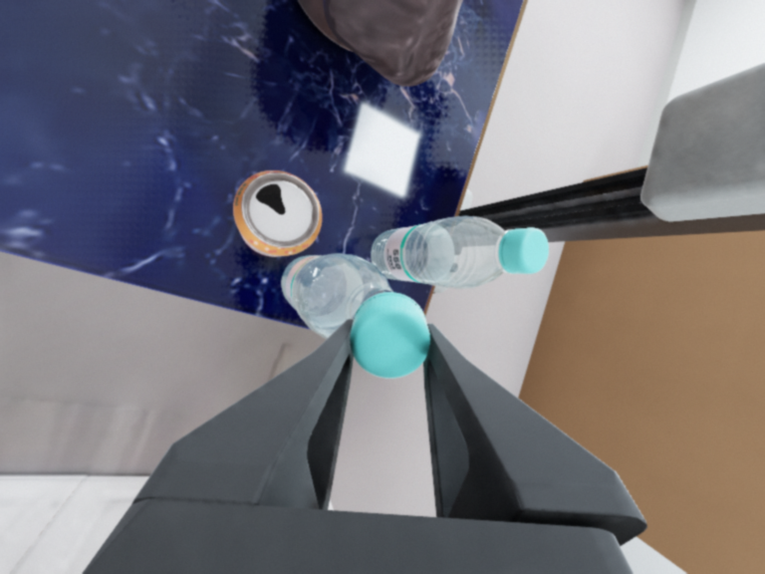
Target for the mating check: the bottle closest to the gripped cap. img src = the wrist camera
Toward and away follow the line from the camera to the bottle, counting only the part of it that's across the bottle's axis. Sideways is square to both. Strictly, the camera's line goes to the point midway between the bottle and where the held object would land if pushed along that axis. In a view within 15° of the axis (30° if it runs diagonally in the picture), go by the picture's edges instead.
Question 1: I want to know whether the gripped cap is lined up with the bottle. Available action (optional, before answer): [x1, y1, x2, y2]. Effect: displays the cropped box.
[270, 240, 440, 410]
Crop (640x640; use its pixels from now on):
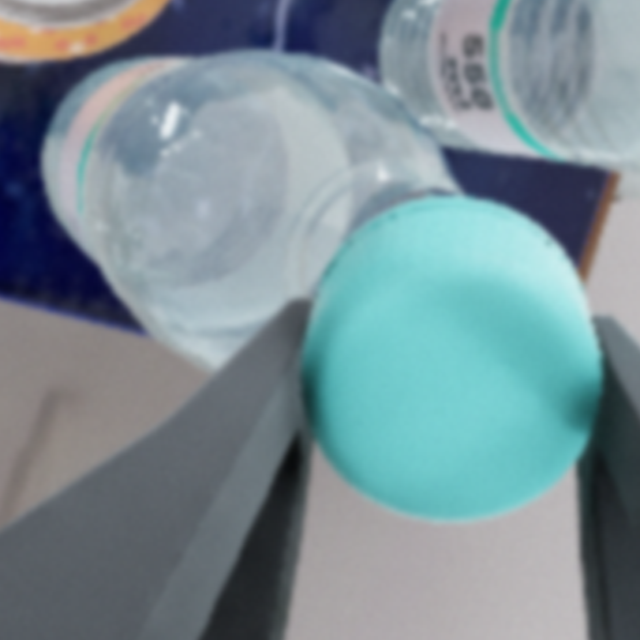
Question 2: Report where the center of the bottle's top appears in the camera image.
[390, 266]
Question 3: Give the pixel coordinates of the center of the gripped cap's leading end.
[449, 327]
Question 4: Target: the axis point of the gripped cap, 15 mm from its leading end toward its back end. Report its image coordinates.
[450, 390]
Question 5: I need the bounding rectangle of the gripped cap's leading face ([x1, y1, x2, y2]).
[312, 196, 586, 448]
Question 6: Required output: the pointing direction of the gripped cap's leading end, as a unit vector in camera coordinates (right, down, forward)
[0.02, -0.28, 0.96]
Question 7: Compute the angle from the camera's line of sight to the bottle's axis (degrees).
26°
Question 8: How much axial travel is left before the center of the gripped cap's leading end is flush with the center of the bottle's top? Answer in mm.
34.6 mm
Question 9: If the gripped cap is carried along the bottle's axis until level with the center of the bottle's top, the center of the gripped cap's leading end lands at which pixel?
[340, 272]
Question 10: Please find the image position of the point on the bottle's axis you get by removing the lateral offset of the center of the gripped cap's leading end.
[509, 317]
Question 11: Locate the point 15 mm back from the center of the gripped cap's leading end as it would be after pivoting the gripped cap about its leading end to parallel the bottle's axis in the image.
[517, 361]
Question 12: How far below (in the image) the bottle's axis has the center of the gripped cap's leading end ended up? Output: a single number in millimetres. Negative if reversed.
3.9
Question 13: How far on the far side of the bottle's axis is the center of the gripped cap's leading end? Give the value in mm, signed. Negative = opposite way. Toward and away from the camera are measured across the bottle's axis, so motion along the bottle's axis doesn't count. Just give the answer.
-6.9
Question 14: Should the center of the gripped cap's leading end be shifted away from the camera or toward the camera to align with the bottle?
Away
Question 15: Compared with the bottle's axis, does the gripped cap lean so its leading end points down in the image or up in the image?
Up
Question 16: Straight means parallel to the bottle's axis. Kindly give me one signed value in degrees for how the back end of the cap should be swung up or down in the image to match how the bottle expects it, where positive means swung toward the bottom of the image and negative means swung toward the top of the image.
-21°
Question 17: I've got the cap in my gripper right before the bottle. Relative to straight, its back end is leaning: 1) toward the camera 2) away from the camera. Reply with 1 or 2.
1
